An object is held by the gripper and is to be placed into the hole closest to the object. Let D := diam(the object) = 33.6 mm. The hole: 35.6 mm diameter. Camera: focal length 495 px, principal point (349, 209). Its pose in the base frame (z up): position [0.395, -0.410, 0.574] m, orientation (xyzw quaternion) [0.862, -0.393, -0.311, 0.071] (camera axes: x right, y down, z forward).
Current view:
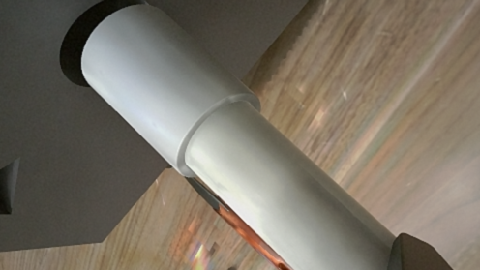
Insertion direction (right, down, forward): [-0.72, -0.68, 0.12]
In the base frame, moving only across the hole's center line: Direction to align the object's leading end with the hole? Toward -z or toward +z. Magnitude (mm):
+z, 2 mm
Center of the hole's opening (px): (111, 43)
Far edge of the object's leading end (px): (153, 74)
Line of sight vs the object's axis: 51 deg
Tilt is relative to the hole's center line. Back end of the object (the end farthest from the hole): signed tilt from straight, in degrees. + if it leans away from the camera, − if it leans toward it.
-4°
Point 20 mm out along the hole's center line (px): (152, 83)
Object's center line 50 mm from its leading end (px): (234, 149)
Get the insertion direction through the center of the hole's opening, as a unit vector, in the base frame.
[0.00, 1.00, 0.00]
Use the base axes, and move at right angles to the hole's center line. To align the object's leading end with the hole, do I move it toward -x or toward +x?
-x
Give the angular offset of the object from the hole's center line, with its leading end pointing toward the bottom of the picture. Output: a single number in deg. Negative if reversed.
0
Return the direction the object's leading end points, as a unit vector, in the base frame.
[-0.05, 1.00, -0.04]
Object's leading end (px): (129, 50)
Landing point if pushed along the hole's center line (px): (117, 38)
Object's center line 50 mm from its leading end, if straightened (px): (236, 152)
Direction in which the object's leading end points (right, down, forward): [-0.72, -0.66, 0.18]
